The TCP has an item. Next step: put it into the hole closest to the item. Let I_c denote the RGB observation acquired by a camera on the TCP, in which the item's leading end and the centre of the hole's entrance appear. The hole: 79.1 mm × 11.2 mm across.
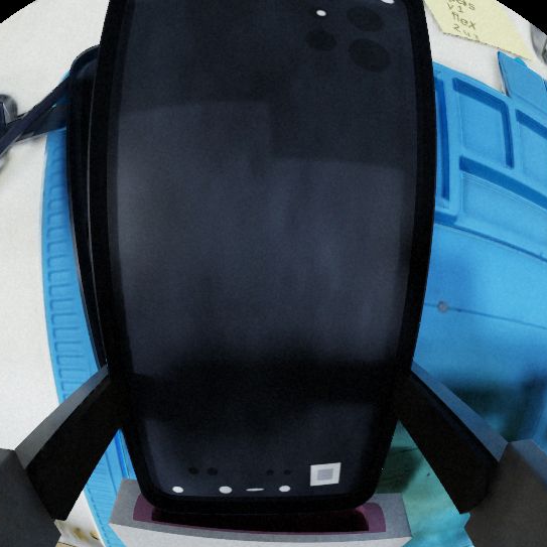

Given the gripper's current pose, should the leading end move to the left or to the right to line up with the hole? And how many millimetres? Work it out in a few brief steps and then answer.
Leading end at [258, 507], hole at [262, 517]
Gap along the axis ≈ 7.3 mm
Pushed straight in, it lands at [257, 516]
Its miss has a component of 5.3 px to the left
Scale that way ≈ 2.83 px/mm
Offset = 5.3 / 2.83 = 1.9 mm
=> 1.9 mm right

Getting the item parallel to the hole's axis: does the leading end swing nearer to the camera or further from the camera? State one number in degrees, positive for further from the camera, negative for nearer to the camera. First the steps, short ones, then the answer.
If it were straight, the item would be seen about 27° from end-on
It's seen about 39° from end-on
Its rear end leans 39 - 27 = 12° further from the camera, so its leading end points nearer to the camera
=> 12

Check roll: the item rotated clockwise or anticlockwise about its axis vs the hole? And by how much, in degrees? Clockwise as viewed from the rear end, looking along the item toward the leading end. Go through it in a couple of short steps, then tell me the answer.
Across its leading end, its midline runs from [162, 504] to [353, 503]
Matched to the hole, that would run from [163, 502] to [354, 505]
So it's rolled about 2° anticlockwise
=> 2 degrees anticlockwise

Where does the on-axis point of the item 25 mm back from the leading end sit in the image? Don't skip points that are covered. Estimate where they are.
[259, 451]

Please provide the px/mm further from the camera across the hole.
2.5
